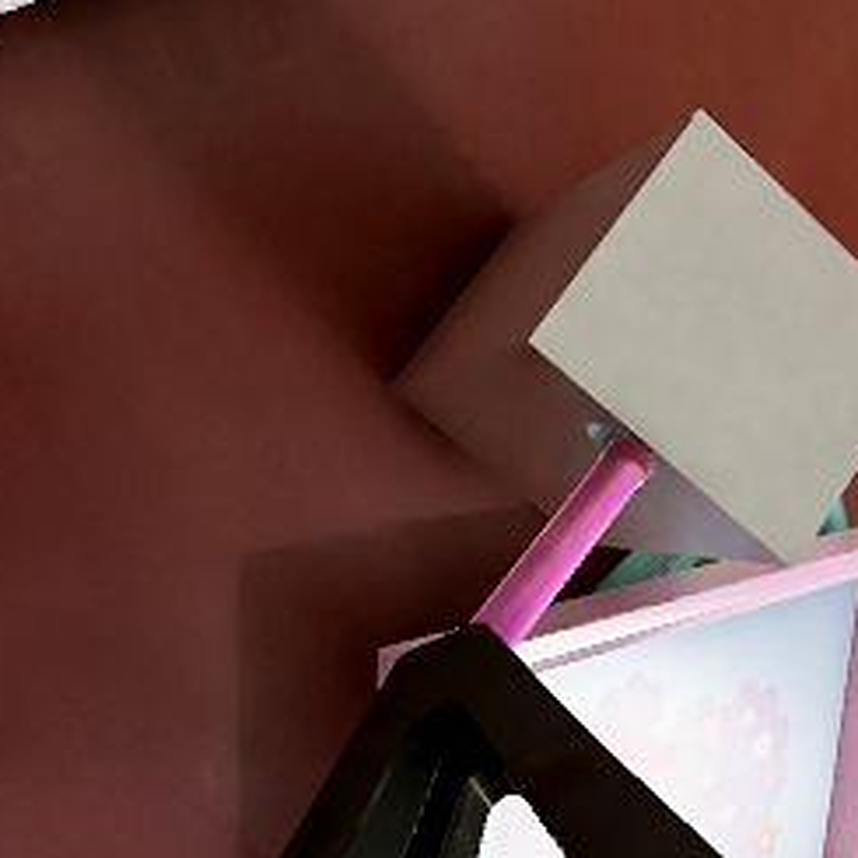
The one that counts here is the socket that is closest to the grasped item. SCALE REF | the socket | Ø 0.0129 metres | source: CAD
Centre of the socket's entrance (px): (620, 448)
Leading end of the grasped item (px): (634, 451)
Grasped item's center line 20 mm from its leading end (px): (564, 542)
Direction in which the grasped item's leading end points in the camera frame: [0.55, -0.65, 0.52]
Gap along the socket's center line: 1.3 mm
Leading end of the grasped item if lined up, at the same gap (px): (615, 454)
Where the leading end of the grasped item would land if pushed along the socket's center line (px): (639, 445)
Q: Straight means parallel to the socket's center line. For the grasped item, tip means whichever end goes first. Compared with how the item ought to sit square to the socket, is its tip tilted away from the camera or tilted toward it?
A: Away from the camera
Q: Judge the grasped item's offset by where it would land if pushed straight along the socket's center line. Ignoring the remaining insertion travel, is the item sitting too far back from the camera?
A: No.
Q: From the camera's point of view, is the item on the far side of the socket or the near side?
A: The near side
